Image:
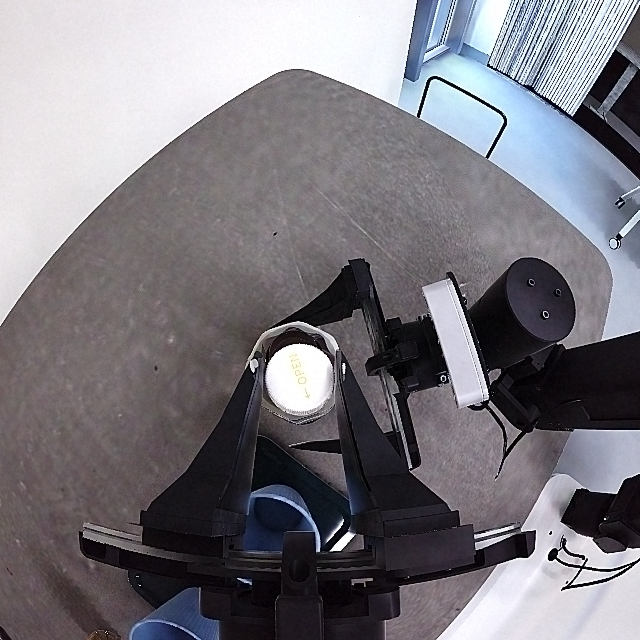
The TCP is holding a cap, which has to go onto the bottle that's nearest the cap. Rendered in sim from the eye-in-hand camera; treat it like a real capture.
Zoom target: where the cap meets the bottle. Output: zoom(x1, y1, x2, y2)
zoom(190, 280, 400, 490)
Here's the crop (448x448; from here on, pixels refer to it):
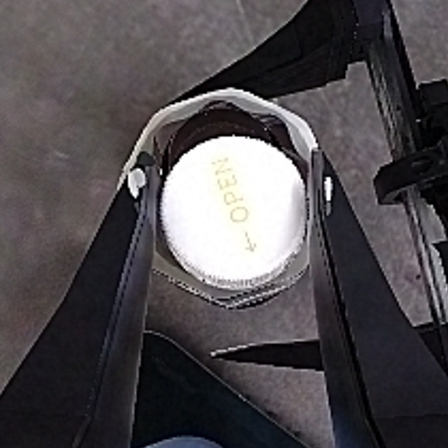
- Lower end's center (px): [235, 221]
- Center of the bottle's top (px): [221, 158]
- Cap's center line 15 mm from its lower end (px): [233, 205]
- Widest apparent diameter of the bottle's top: 109 px
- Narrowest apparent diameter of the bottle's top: 105 px
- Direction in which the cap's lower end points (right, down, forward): [-0.04, 0.39, 0.92]
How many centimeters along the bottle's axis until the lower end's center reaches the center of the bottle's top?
Hard to tell from nearly end-on: about 0.00 to 1.60 cm. A side view would settle it.
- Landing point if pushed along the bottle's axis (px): [235, 223]
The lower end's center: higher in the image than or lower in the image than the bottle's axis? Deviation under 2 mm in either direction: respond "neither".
Lower
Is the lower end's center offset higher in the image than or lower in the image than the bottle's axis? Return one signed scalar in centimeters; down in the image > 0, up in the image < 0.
1.47
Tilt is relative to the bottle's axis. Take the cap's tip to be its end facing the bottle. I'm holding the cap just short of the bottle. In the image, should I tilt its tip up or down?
Up
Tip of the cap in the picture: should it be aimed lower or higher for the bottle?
higher
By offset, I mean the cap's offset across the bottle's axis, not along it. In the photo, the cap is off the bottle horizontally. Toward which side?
The right side
